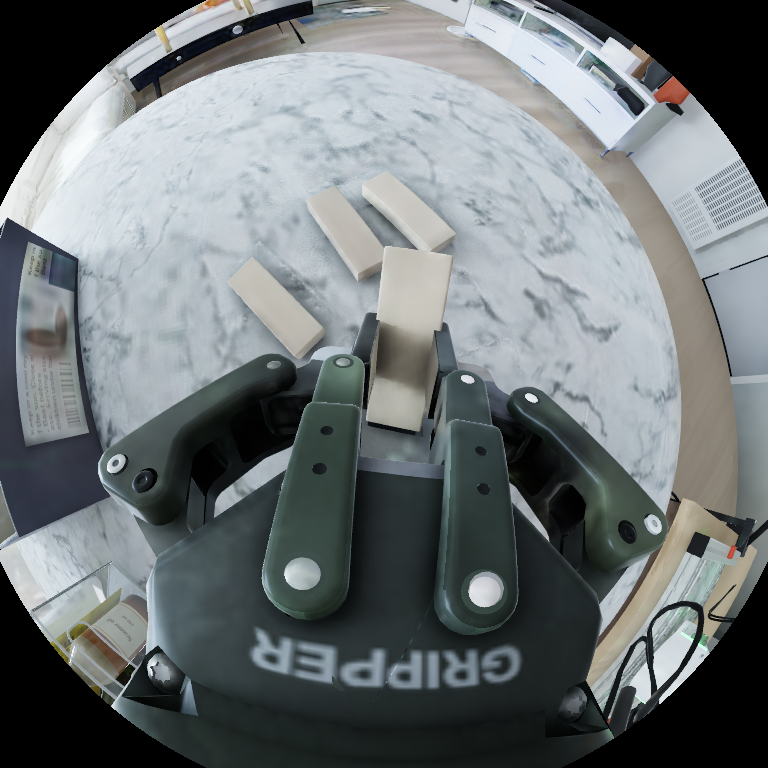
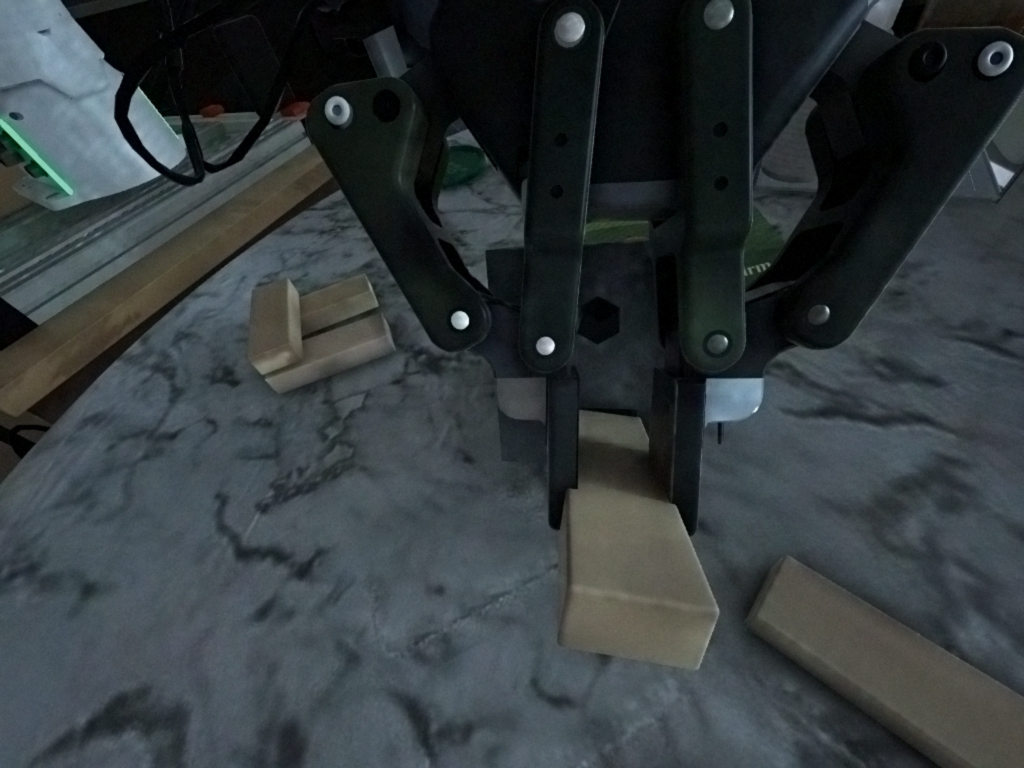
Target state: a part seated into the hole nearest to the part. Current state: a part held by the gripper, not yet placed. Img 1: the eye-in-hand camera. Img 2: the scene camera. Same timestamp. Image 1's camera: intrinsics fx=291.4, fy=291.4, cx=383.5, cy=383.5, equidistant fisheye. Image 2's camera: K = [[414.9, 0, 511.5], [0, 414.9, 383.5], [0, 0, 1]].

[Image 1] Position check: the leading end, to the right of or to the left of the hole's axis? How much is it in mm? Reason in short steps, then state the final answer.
Leading end at [395, 418], hole at [395, 421]
Gap along the axis ≈ 1.7 mm
Pushed straight in, it lands at [394, 421]
Its miss has a component of 1.4 px to the left
Scale that way ≈ 2.12 px/mm
Offset = 1.4 / 2.12 = 0.7 mm
=> left, 0.7 mm
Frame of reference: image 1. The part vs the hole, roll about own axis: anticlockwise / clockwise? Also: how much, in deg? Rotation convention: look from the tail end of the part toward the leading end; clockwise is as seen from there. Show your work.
Across its leading end, its midline runs from [369, 413] to [421, 424]
Matched to the hole, that would run from [368, 415] to [421, 421]
So it's rolled about 9° clockwise
=> clockwise, 9°
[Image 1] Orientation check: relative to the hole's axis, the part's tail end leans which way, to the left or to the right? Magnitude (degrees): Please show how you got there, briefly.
Leading end at [395, 418]
50 mm back along its center line: [411, 313]
If it were straight, that would be at [425, 316]
The difference has a component of 14.2 px to the left
At about 2.53 px/mm, that's 14.2 / 2.53 = 5.6 mm
Its tail end leans asin(5.6 / 50) = 6° that way, so its leading end points to the right
=> left, 6°
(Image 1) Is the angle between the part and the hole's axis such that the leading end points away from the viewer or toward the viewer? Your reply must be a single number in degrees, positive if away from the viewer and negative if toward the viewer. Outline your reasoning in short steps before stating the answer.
Leading end at [395, 418]
50 mm back along its center line: [411, 313]
If it were straight, that would be at [425, 316]
The difference has a component of 0.1 px away from the viewer
At about 0.57 px/mm, that's 0.1 / 0.57 = 0.2 mm
Its tail end leans asin(0.2 / 50) = 0° that way
=> 0
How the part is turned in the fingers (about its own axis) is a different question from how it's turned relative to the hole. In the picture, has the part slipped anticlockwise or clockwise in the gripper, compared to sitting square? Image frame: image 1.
clockwise
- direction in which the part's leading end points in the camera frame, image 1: [-0.11, 0.88, 0.45]
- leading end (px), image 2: [599, 431]
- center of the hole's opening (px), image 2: [597, 429]
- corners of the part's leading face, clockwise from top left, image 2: [565, 406], [640, 416], [632, 454], [559, 444]
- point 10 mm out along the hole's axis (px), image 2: [596, 442]
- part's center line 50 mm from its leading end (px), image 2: [617, 530]
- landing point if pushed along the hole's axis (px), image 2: [599, 428]
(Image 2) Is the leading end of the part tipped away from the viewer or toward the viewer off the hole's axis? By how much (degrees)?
toward, 1°
